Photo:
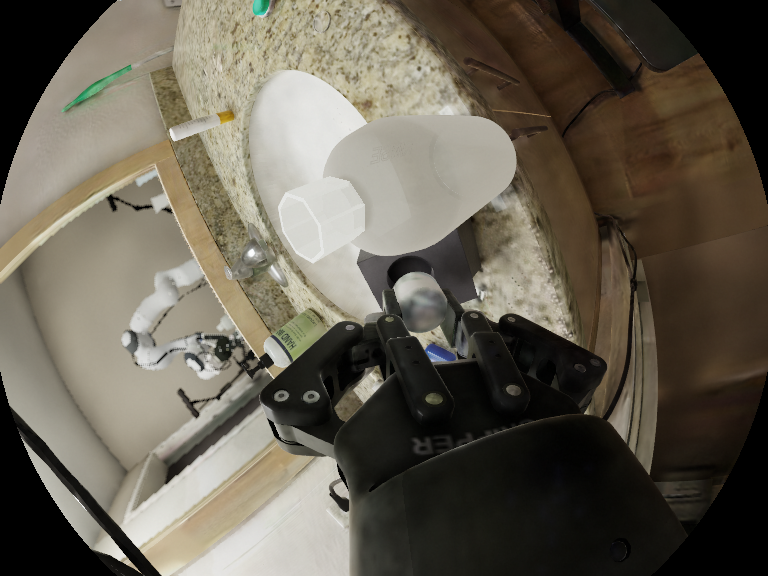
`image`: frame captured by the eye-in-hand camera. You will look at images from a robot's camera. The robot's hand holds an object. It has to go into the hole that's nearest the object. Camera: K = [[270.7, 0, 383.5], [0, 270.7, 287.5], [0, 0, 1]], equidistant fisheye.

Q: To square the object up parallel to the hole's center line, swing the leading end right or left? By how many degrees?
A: right, 7.1°

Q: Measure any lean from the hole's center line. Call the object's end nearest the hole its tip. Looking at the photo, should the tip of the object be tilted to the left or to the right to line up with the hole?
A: To the right.

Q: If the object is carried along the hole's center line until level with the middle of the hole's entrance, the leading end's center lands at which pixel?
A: [413, 278]

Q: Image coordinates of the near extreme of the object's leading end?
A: [412, 272]

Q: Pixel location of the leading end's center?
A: [415, 294]

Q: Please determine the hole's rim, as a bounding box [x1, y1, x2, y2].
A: [386, 255, 434, 297]

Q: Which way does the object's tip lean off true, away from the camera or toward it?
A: Away

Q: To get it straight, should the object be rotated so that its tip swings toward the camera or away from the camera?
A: Toward the camera

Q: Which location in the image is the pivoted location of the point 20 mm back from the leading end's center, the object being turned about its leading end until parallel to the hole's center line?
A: [418, 312]

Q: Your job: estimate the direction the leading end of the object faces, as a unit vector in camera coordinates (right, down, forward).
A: [-0.08, -0.43, 0.90]

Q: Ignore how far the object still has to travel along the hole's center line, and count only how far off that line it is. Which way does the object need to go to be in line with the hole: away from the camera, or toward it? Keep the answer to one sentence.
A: It needs to go toward the camera.

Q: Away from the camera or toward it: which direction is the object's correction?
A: Toward the camera.

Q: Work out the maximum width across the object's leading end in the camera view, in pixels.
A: 48 px

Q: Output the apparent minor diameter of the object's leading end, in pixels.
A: 42 px

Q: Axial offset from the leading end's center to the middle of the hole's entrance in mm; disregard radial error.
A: 20.4 mm

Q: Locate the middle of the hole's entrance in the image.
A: [410, 277]

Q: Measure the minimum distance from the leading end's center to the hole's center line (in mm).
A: 2.5 mm
